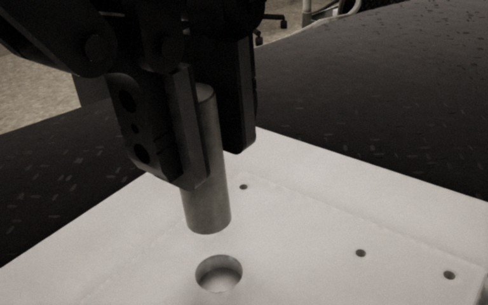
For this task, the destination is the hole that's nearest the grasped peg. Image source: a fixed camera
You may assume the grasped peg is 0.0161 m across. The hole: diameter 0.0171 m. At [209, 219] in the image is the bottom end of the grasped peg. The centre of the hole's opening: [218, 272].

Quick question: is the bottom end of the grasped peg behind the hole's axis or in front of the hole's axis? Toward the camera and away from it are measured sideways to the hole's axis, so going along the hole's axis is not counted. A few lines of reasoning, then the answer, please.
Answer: Lower end at [209, 219], hole at [218, 272]
Gap along the axis ≈ 18.4 mm
Pushed straight in, it lands at [214, 256]
Its miss has a component of 16.7 px away from the viewer
Scale that way ≈ 2.03 px/mm
Offset = 16.7 / 2.03 = 8.2 mm
=> behind
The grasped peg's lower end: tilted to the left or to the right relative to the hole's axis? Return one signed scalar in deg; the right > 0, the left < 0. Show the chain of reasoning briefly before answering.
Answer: Lower end at [209, 219]
10 mm back along its center line: [205, 197]
If it were straight, that would be at [206, 197]
The difference has a component of 0.6 px to the left
At about 2.93 px/mm, that's 0.6 / 2.93 = 0.2 mm
Its upper end leans asin(0.2 / 10) = 1° that way, so its lower end points to the right
=> 1
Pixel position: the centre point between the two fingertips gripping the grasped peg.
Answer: [199, 139]
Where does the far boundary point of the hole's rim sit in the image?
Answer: [216, 254]
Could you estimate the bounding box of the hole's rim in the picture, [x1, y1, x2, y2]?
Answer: [195, 254, 242, 291]
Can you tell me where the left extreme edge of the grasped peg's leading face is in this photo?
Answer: [186, 223]
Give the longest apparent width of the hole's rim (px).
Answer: 48
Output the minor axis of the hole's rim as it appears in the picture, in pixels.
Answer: 36
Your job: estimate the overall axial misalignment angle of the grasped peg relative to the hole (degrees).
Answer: 1
